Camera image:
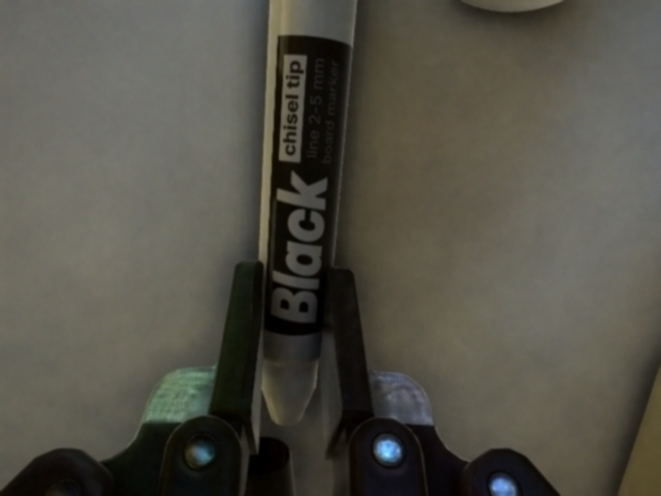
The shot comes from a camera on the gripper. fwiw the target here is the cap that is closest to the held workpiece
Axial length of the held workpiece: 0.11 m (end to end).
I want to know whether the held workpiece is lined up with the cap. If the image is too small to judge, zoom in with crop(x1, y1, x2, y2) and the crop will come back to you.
crop(130, 226, 400, 496)
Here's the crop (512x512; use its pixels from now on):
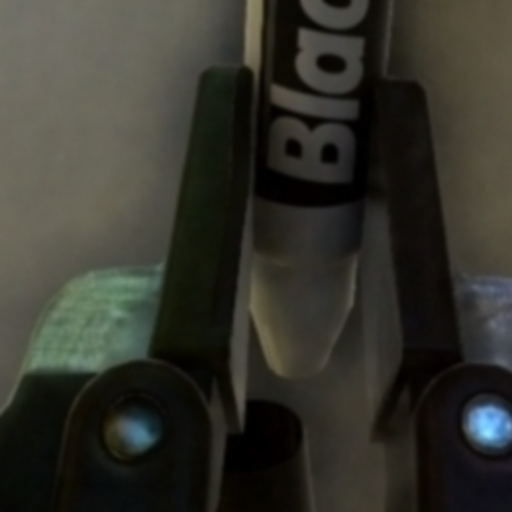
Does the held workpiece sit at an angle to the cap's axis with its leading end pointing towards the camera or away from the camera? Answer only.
Away
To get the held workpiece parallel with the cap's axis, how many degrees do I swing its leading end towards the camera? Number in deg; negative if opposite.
2
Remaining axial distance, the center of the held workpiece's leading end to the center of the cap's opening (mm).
9.7 mm
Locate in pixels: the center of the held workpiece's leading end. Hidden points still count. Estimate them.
(296, 360)
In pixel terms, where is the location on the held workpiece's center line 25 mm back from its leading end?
(307, 197)
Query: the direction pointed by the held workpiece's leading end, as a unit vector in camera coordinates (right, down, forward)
[-0.08, 0.96, 0.26]
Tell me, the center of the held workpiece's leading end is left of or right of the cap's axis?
Right
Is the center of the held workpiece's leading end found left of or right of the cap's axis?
Right
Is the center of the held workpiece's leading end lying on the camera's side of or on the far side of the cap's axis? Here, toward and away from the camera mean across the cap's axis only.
Far side
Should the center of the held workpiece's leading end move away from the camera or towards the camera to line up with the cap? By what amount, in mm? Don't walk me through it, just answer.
2.1 mm towards
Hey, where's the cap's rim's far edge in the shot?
(249, 400)
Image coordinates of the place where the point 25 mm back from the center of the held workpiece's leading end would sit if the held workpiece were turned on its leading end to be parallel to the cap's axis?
(291, 194)
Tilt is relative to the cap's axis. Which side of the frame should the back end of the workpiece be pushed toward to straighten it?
Left
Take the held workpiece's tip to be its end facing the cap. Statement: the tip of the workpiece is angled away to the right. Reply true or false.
false
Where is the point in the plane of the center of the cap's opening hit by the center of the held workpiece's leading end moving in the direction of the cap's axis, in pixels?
(298, 420)
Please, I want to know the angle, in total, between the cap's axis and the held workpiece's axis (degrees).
5
